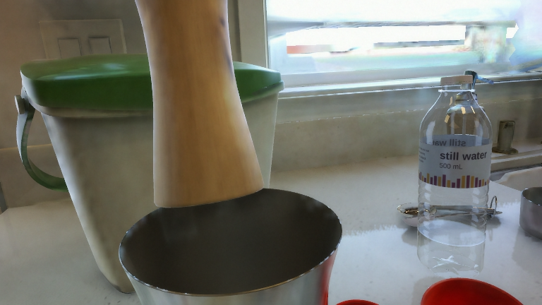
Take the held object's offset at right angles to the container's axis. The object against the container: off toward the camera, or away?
away
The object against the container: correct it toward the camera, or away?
toward the camera
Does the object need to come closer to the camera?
Yes.
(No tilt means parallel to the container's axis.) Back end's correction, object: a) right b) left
a
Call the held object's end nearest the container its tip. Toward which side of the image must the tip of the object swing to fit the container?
Left
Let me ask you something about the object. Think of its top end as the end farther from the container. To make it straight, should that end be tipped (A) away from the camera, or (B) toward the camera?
B
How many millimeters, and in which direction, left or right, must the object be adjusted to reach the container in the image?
7.4 mm, right
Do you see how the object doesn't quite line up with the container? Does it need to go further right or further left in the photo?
It needs to go further right.
